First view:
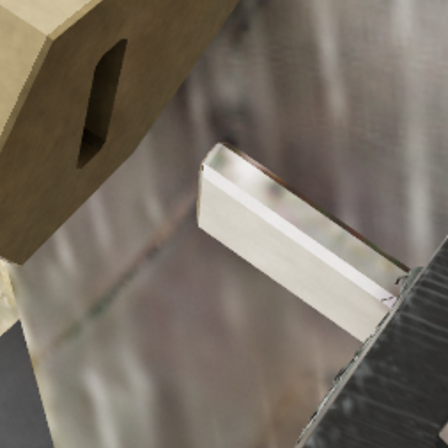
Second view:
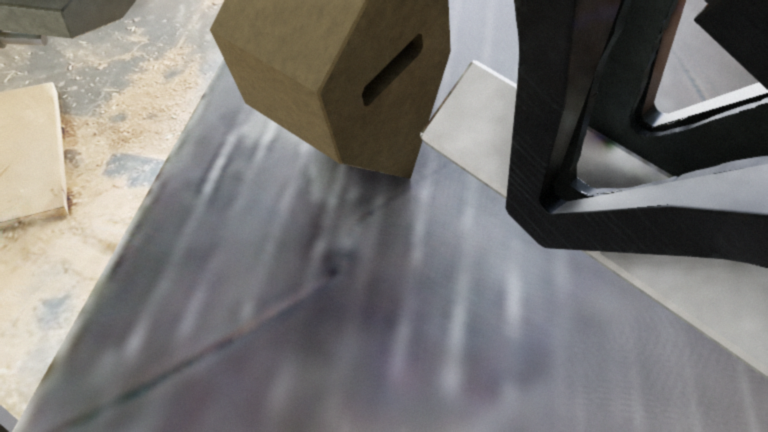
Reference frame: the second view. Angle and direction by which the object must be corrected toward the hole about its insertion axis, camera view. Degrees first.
19° clockwise

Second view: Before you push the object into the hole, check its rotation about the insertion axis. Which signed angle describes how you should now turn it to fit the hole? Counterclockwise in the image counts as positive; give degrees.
-19°

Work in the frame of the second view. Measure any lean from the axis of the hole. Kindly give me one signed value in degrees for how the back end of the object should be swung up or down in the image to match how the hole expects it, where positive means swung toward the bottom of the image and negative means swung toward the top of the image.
-5°

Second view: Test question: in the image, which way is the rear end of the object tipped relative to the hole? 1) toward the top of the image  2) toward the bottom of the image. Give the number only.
2

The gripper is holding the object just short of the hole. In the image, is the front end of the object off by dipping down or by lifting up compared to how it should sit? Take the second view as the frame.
up
